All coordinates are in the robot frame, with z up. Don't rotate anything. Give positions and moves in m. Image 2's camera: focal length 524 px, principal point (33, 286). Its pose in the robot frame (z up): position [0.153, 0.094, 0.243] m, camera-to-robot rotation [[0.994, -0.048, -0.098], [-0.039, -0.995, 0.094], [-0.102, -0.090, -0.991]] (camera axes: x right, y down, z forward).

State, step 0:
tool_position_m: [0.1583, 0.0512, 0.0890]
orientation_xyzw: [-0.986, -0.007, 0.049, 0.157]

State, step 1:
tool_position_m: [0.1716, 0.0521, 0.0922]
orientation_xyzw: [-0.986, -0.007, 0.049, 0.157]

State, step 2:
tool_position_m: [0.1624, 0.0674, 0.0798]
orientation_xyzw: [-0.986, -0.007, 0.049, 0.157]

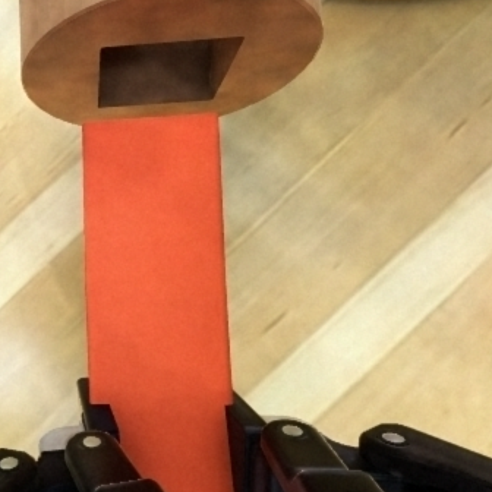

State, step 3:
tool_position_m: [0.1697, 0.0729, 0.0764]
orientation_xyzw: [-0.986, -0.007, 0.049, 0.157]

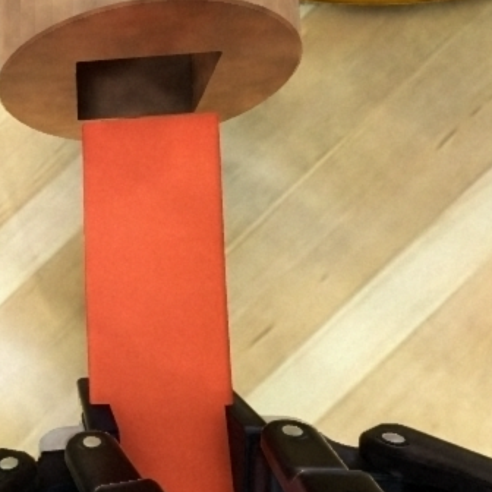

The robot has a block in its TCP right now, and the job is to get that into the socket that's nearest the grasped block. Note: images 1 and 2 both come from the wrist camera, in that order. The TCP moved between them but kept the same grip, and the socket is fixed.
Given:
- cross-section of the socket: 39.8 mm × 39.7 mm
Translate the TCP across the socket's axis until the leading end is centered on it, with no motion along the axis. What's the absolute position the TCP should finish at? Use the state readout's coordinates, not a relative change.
[0.1694, 0.0729, 0.0772]

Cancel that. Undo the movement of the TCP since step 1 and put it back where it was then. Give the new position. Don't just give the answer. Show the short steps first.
Now at [0.1697, 0.0729, 0.0764]
Move by [0.0019, -0.0208, 0.0158]
x: 0.1697 + 0.0019 = 0.1716
y: 0.0729 - 0.0208 = 0.0521
z: 0.0764 + 0.0158 = 0.0922
=> [0.1716, 0.0521, 0.0922]

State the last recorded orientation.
[-0.986, -0.007, 0.049, 0.157]
